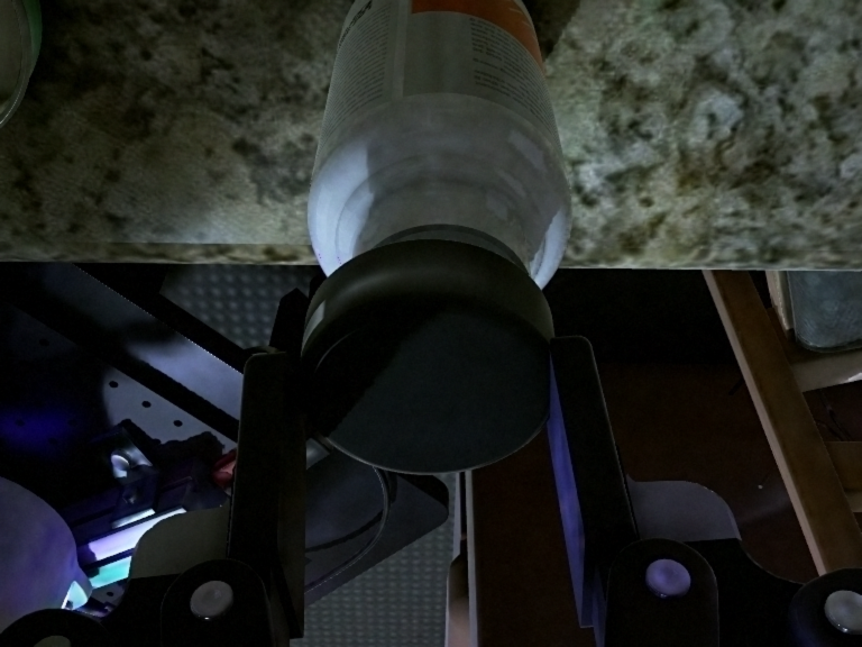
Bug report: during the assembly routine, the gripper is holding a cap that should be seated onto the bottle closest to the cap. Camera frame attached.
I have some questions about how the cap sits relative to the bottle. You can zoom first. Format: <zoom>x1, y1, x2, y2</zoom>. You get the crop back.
<zoom>200, 90, 620, 510</zoom>
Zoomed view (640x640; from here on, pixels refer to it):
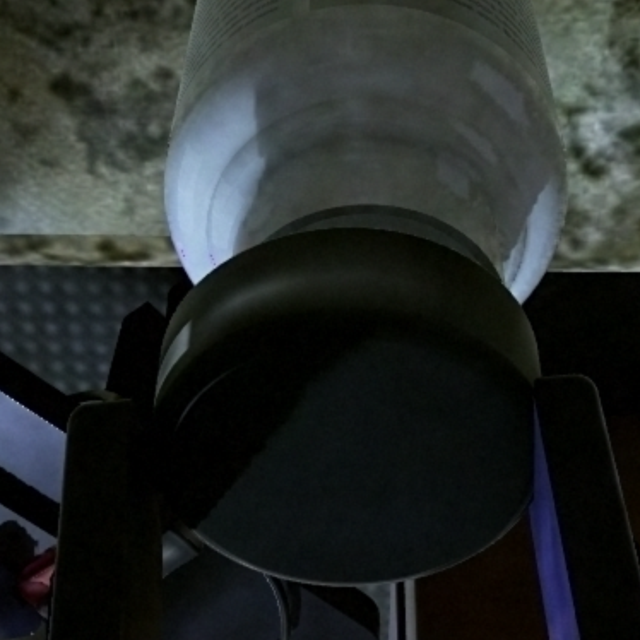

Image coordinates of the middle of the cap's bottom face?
(349, 372)

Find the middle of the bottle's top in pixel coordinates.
(367, 323)

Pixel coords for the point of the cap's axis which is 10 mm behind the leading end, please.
(350, 440)

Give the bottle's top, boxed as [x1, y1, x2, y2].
[226, 204, 509, 428]

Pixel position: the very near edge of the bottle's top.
(367, 203)

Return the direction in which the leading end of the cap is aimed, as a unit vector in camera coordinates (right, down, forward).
[-0.01, -0.69, 0.73]

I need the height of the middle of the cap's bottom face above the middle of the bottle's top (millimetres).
8

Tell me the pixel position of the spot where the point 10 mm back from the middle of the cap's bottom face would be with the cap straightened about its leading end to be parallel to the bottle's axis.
(348, 435)

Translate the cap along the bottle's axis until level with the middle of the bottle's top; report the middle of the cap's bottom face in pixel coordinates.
(349, 323)

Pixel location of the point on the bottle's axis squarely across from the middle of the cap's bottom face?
(367, 372)

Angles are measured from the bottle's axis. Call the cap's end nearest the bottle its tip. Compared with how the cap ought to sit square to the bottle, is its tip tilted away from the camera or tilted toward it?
Toward it

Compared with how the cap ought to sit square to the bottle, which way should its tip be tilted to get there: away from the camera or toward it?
Away from the camera

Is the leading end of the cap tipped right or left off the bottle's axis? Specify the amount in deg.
0.6° left
